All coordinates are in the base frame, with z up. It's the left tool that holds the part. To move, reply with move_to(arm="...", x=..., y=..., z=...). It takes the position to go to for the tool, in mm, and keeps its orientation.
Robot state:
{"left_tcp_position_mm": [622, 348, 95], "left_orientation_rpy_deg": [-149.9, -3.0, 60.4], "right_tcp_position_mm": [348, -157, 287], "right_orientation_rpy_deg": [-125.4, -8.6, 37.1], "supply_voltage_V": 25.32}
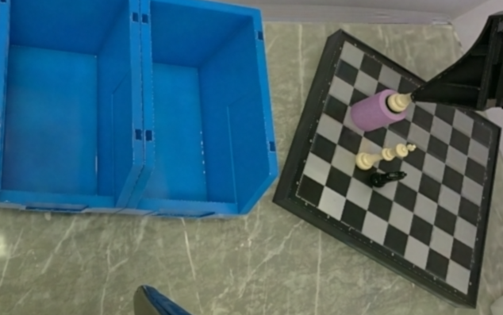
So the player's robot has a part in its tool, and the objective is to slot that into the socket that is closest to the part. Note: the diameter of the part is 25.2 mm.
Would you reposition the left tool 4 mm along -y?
move_to(arm="left", x=622, y=344, z=95)

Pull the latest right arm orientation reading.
[-125.4, -8.6, 37.1]
